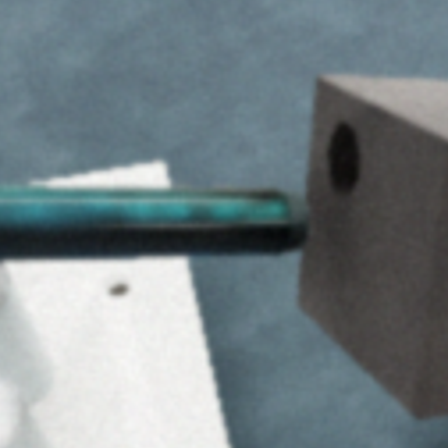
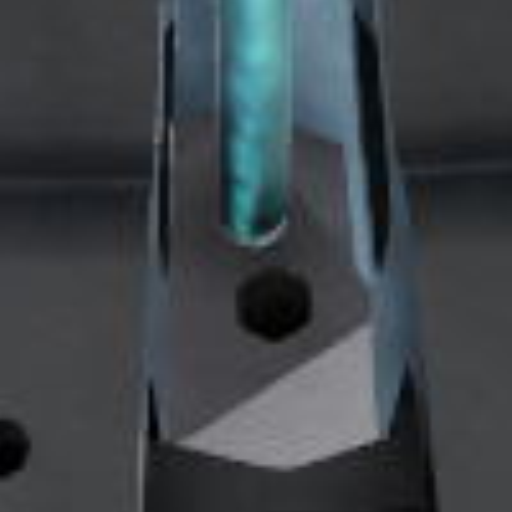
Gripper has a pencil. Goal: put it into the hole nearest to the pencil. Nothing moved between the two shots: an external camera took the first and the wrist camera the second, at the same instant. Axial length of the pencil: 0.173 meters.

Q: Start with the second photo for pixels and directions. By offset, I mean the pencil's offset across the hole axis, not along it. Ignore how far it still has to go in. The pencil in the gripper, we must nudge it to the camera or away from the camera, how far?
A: To the camera, 7.4 mm.
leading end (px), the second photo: (253, 222)
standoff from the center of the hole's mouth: 3.1 mm
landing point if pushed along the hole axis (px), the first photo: (328, 220)
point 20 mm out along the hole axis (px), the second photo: (274, 190)
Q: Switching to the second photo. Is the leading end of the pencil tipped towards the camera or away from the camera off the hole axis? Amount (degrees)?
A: away, 1 deg
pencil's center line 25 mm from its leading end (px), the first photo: (66, 223)
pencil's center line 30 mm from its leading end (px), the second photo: (252, 47)
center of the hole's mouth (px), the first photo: (343, 160)
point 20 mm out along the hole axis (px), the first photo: (156, 159)
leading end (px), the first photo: (302, 221)
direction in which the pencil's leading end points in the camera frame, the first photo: [0.87, -0.08, 0.49]
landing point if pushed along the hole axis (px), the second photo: (253, 238)
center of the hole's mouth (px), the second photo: (273, 304)
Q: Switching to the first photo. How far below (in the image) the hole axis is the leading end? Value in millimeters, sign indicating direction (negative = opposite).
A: 6.4
